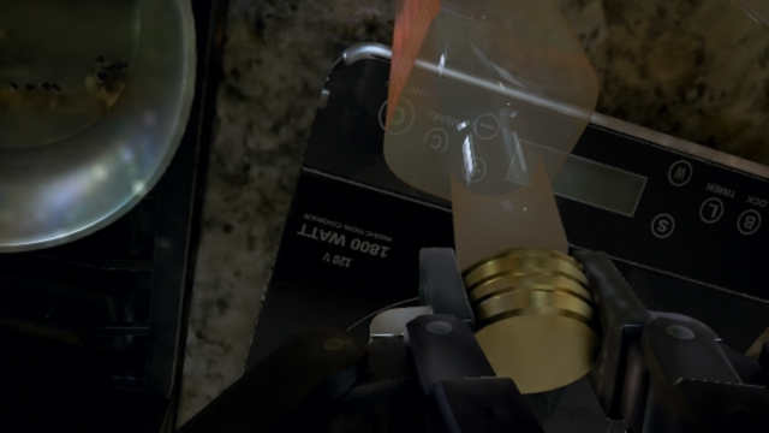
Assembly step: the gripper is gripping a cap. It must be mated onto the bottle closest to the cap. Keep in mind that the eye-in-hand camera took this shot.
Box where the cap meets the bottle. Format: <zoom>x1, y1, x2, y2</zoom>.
<zoom>440, 170, 660, 390</zoom>
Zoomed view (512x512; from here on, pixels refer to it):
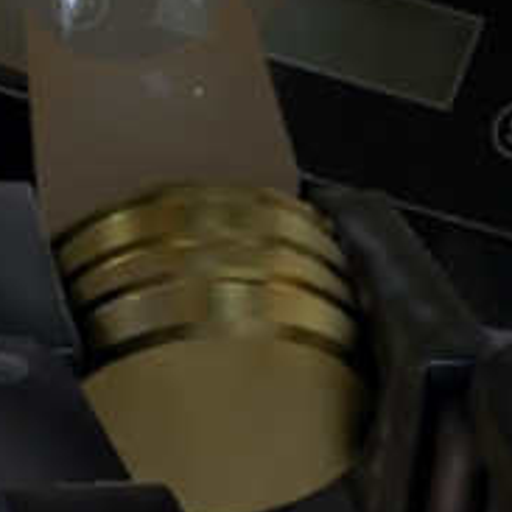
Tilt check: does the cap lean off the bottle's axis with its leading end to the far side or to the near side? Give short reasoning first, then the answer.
Leading end at [183, 287]
10 mm back along its center line: [198, 373]
If it were straight, that would be at [196, 358]
The difference has a component of 16.8 px to the far side
At about 8.18 px/mm, that's 16.8 / 8.18 = 2.1 mm
Its back end leans asin(2.1 / 10) = 12° that way, so its leading end points to the near side
Final answer: Near side
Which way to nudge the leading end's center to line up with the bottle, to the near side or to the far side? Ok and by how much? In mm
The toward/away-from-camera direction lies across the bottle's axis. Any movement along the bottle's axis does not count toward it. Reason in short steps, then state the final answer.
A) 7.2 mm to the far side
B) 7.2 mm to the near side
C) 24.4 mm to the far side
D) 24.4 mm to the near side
Leading end at [183, 287], bottle at [166, 194]
Gap along the axis ≈ 5.3 mm
Pushed straight on, it lands at [177, 252]
Its miss has a component of 58.9 px to the far side
Scale that way ≈ 8.14 px/mm
Offset = 58.9 / 8.14 = 7.2 mm
Final answer: B
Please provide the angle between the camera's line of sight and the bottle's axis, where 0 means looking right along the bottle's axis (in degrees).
37°
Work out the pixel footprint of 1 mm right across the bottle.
10.6
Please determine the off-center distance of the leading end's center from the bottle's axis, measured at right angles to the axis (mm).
7.2 mm
